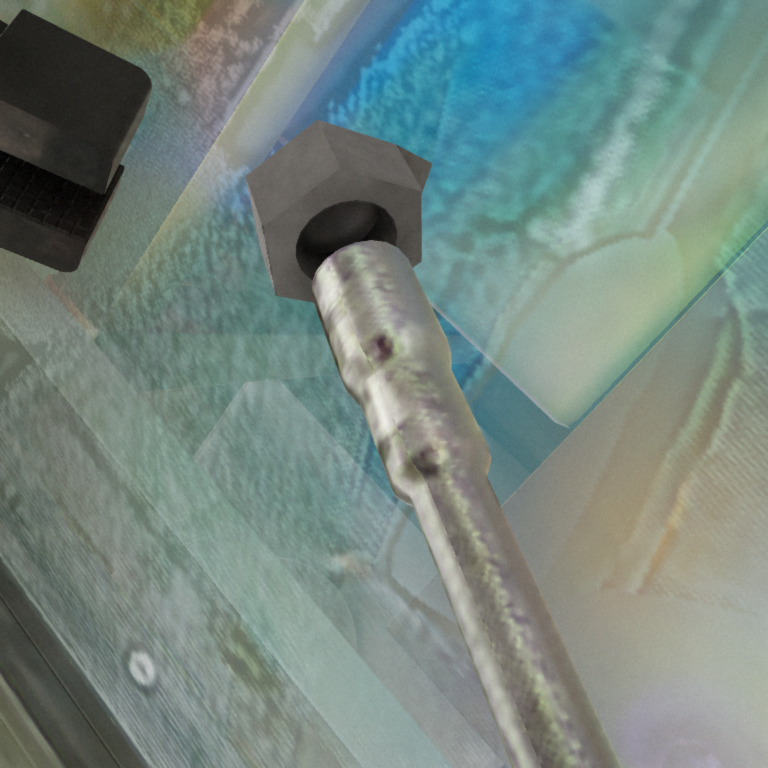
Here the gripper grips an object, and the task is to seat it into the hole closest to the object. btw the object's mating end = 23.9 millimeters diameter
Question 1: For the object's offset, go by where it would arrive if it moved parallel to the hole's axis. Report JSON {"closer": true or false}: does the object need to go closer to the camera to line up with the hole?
{"closer": true}
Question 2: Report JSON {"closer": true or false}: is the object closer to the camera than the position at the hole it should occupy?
{"closer": false}
